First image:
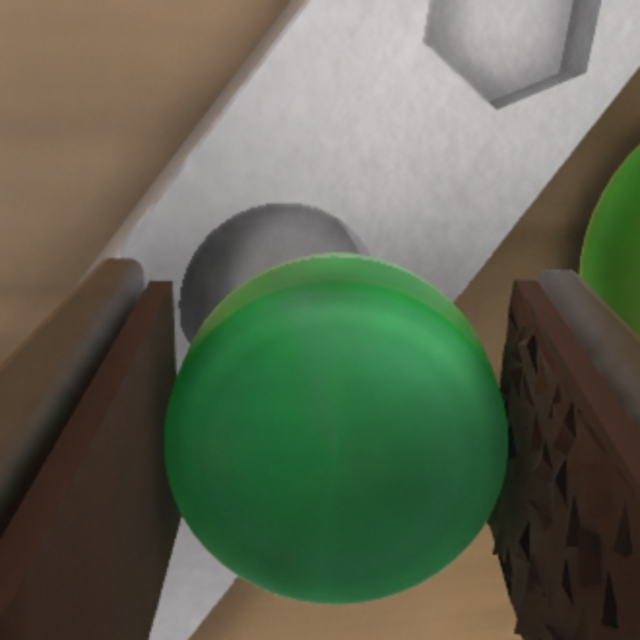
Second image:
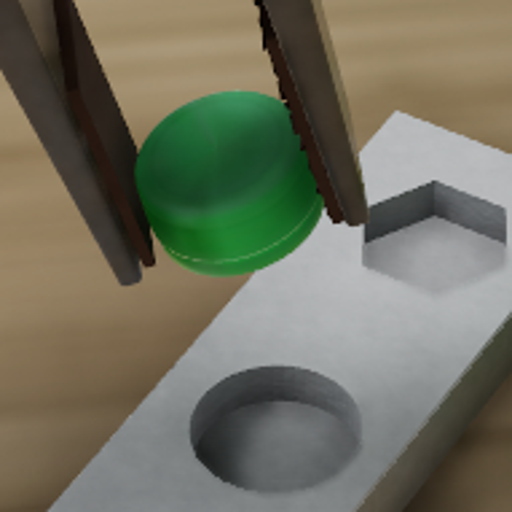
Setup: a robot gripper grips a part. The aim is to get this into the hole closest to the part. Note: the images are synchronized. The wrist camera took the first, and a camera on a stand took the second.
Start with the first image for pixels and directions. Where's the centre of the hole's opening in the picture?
[282, 305]
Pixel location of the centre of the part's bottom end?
[336, 397]
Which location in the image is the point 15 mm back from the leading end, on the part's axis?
[336, 457]
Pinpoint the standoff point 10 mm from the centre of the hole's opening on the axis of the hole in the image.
[295, 321]
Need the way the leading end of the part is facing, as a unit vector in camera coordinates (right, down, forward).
[-0.01, -0.28, 0.96]
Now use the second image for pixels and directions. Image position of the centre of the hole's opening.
[275, 428]
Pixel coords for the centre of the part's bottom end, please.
[241, 211]
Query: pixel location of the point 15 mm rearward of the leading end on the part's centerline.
[216, 150]
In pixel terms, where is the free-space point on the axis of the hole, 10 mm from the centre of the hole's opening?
[274, 388]
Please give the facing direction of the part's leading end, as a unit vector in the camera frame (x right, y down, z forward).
[0.31, 0.69, 0.66]
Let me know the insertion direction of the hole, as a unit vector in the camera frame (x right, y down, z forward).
[0.08, 0.74, 0.67]
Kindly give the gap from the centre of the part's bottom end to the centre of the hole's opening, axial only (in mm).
50.7 mm
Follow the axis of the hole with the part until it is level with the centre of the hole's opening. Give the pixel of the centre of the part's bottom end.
[251, 419]
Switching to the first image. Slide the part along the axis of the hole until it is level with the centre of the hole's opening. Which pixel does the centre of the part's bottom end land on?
[256, 290]
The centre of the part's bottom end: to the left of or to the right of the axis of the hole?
Left
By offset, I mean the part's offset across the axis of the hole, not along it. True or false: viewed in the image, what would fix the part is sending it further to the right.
True
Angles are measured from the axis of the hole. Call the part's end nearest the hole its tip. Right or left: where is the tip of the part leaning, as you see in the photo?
right
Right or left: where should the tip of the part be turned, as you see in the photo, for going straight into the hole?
left
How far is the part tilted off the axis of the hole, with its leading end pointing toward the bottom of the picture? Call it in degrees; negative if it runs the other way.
0
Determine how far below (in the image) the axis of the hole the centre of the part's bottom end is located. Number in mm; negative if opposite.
-2.6
